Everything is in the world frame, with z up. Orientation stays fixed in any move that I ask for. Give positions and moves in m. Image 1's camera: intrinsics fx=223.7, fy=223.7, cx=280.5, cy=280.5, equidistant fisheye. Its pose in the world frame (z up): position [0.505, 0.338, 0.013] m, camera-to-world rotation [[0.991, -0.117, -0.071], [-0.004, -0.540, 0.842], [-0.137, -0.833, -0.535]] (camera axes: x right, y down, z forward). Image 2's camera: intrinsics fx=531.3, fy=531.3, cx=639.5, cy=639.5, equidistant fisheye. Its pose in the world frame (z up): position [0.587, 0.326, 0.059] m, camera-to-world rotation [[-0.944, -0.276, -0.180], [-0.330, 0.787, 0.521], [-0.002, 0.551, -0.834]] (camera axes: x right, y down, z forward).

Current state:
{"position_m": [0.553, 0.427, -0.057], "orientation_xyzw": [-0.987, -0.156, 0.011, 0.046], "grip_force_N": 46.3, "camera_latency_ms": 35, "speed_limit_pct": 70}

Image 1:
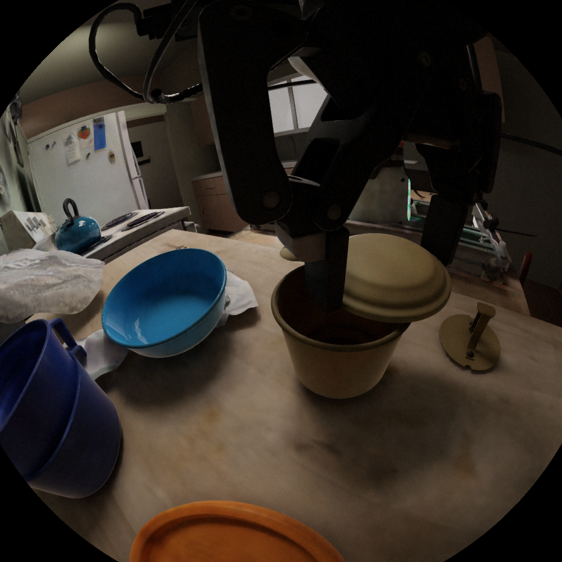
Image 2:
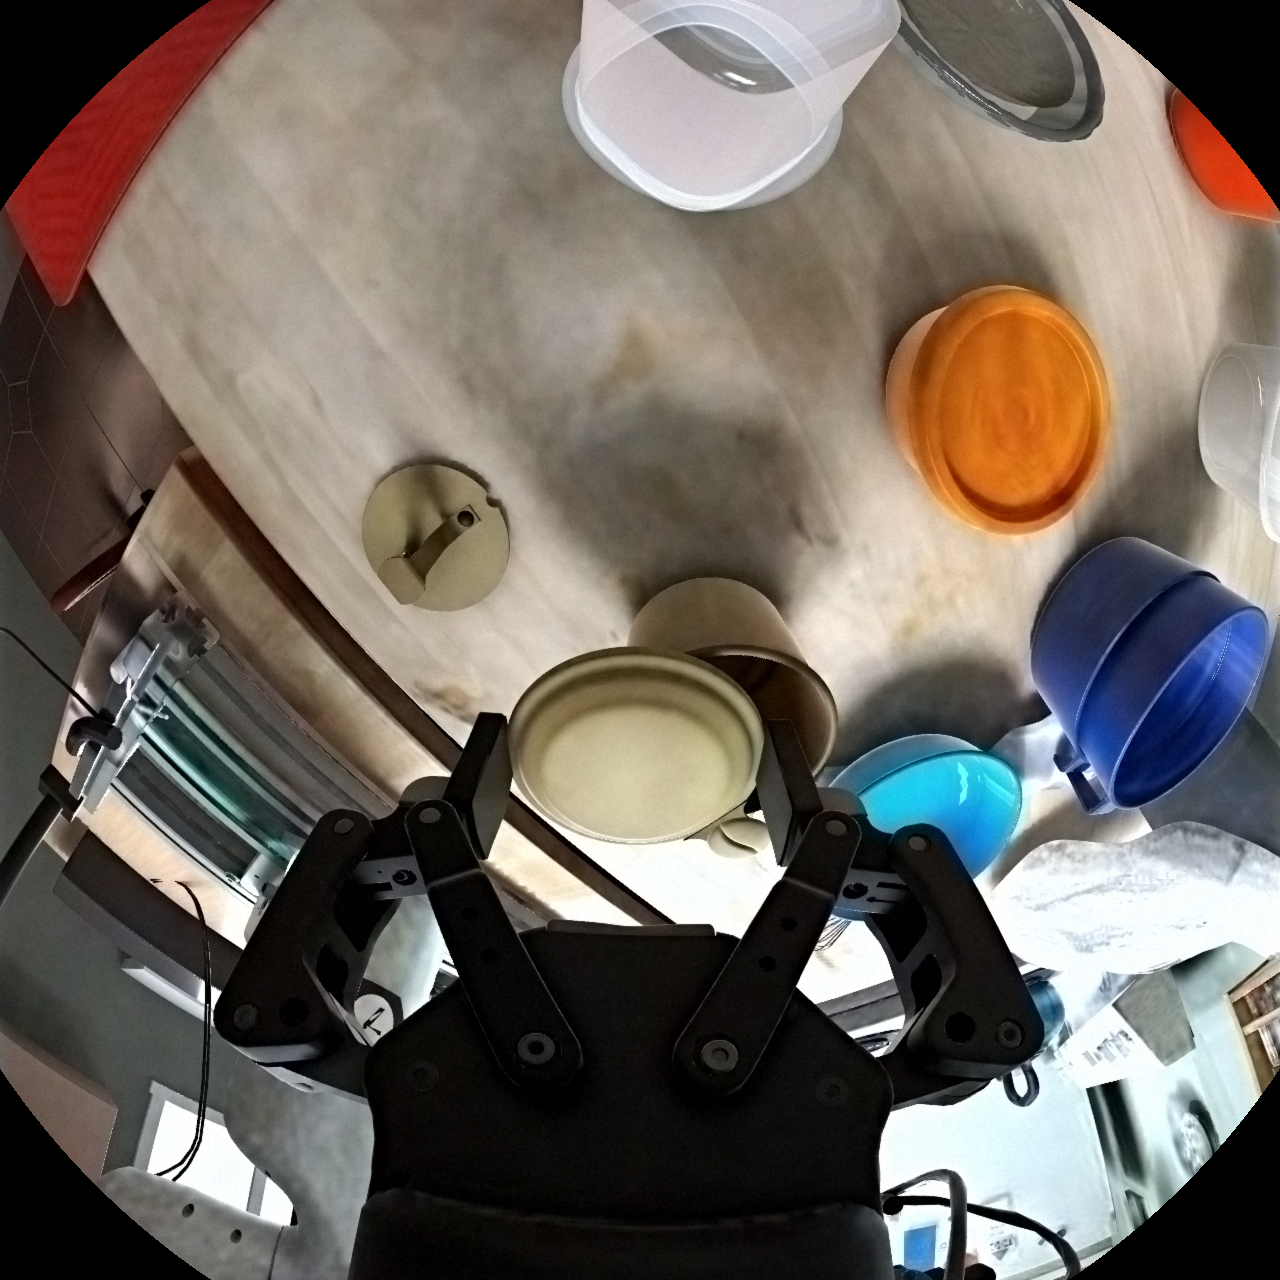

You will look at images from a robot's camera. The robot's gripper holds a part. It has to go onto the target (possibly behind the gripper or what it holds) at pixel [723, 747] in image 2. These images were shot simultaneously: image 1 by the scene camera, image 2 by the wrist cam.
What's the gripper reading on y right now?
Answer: 0.427 m
